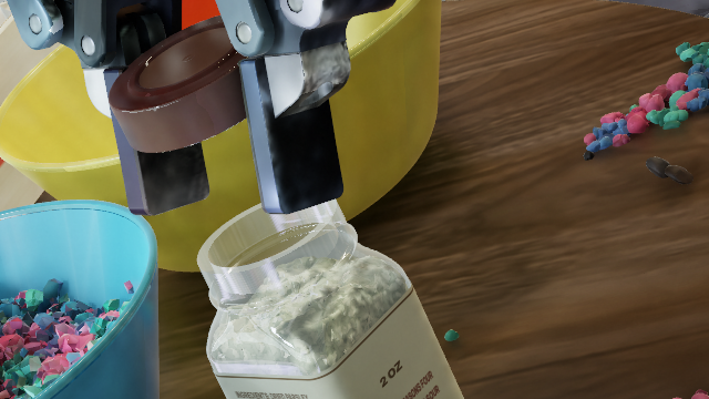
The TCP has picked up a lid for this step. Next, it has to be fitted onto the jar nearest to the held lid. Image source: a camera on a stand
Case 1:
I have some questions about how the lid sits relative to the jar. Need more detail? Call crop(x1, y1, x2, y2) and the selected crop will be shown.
crop(100, 0, 430, 330)
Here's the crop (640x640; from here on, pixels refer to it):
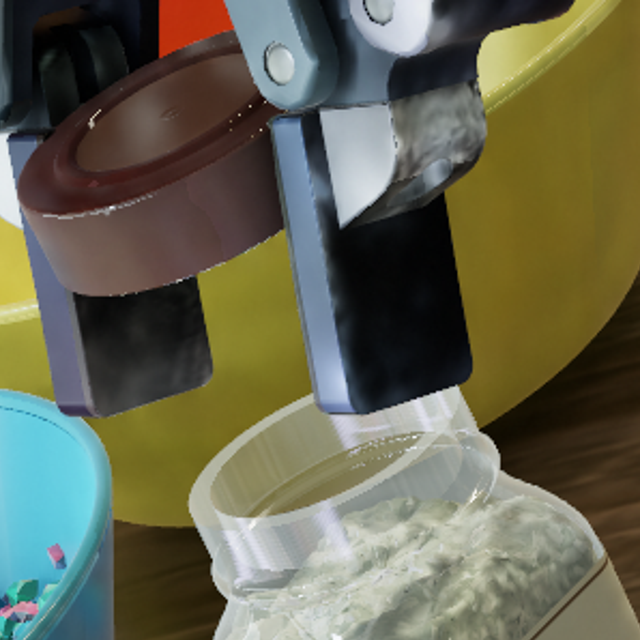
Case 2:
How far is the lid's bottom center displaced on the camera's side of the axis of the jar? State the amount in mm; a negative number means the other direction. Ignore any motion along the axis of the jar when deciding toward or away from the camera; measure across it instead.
-2
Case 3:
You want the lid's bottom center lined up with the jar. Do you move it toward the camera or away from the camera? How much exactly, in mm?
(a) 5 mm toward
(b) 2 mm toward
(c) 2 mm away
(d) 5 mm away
b
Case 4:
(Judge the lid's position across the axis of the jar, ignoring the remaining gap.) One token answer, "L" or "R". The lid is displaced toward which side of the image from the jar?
R
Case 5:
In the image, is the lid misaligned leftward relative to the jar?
No
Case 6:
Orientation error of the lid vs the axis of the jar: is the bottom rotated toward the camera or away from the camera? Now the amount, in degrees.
Away, 1°
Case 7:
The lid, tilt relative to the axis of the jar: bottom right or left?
Right
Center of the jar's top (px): (323, 448)
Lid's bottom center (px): (216, 196)
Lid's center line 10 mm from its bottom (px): (180, 129)
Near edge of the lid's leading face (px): (244, 254)
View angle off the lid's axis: 70°
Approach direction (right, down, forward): [0.39, 0.84, 0.38]
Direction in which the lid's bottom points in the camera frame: [0.42, 0.81, 0.40]
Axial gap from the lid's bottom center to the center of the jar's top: 36 mm
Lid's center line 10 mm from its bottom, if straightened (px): (183, 127)
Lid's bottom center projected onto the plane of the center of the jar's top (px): (332, 437)
